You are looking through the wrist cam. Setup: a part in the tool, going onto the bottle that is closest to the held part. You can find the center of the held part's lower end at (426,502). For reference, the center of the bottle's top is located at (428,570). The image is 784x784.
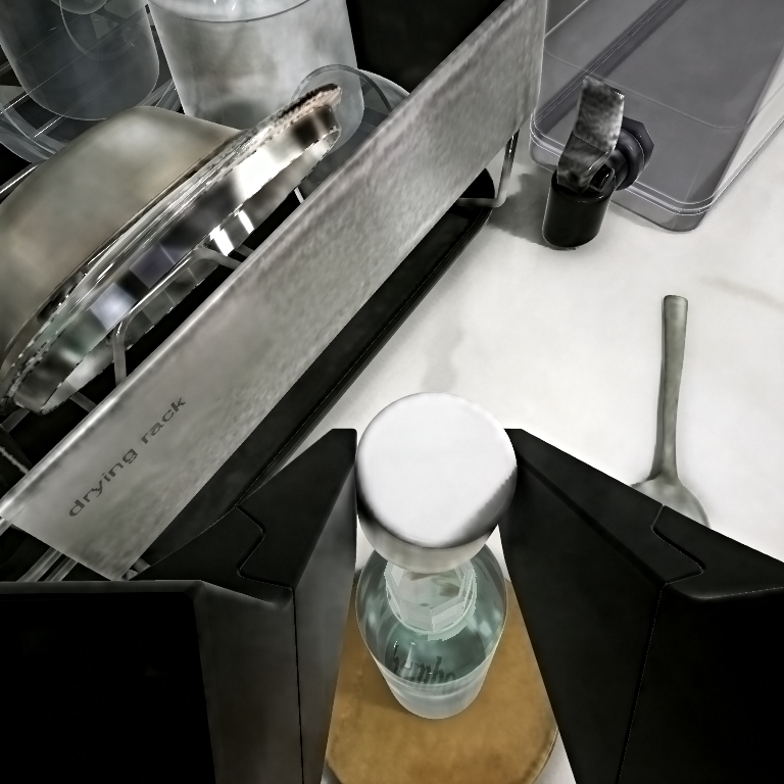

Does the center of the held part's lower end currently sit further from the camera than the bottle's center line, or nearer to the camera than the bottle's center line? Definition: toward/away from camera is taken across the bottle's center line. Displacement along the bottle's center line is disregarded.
Further
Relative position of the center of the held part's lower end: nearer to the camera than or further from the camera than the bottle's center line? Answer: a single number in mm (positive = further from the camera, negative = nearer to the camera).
+4
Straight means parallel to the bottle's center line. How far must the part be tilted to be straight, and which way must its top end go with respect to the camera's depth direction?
6 degrees, top end away from the camera
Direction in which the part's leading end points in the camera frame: [-0.02, 0.40, 0.92]
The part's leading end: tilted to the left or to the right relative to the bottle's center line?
Left
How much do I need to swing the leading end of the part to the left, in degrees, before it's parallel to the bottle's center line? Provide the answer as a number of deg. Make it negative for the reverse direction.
-5
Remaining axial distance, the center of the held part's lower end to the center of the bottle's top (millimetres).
Can't tell exactly from nearly end-on: probably 24 to 39 mm. A side view would help.
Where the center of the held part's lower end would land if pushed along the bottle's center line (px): (429,552)
